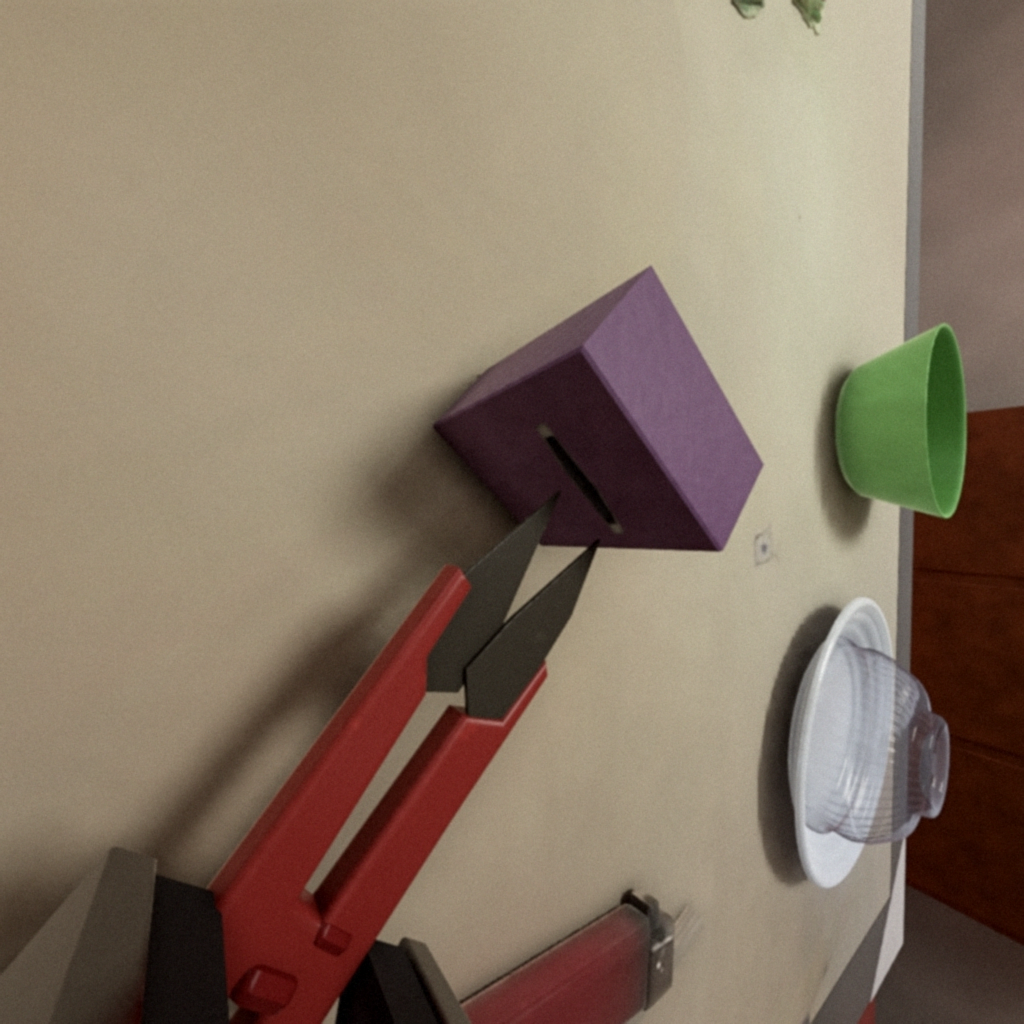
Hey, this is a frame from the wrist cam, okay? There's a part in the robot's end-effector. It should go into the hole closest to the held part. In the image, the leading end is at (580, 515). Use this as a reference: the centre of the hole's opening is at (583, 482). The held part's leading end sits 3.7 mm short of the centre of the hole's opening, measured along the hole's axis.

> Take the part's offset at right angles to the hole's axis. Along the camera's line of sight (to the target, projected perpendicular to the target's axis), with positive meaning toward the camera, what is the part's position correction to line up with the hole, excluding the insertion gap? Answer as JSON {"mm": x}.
{"mm": 3.5}
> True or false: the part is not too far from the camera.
False
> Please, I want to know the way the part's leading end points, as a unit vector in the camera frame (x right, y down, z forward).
[0.56, -0.72, 0.41]
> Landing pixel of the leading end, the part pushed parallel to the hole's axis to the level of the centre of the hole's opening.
(590, 500)
